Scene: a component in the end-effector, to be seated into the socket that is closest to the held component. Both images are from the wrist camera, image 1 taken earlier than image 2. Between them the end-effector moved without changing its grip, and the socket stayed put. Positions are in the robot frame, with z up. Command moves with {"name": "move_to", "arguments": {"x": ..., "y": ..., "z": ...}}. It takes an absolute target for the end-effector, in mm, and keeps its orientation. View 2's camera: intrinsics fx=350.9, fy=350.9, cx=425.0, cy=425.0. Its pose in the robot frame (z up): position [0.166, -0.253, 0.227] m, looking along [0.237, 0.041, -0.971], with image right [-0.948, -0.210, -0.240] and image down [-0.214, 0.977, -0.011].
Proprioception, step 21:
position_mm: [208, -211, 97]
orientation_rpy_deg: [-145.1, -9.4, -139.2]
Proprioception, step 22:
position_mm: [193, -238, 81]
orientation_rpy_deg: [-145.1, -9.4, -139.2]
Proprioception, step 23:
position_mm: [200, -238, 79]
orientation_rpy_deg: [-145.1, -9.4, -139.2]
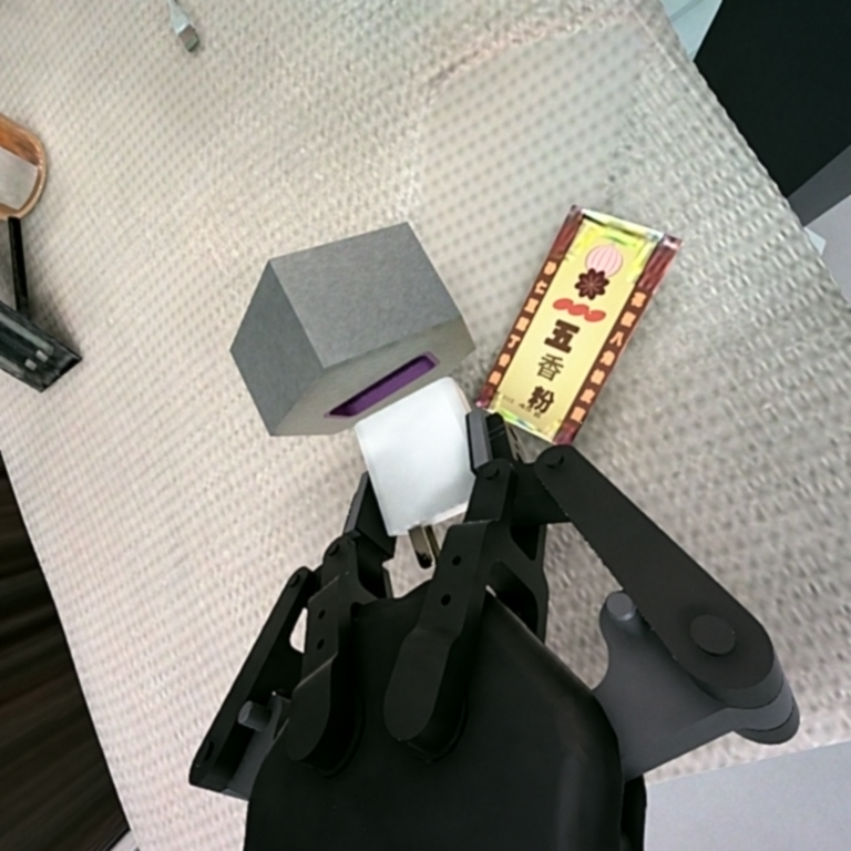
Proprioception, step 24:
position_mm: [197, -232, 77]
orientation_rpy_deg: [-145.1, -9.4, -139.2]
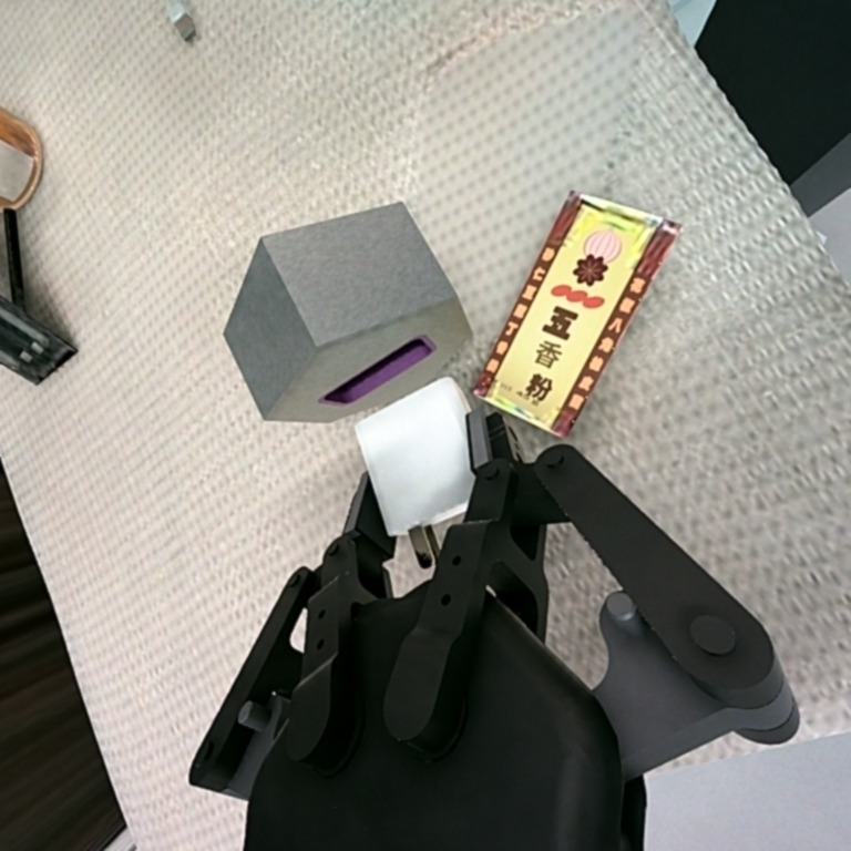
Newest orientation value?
[-145.1, -9.4, -139.2]
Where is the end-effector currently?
[197, -232, 77]
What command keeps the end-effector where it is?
{"name": "move_to", "arguments": {"x": 197, "y": -232, "z": 77}}
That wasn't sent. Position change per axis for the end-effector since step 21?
[-11, -21, -20]
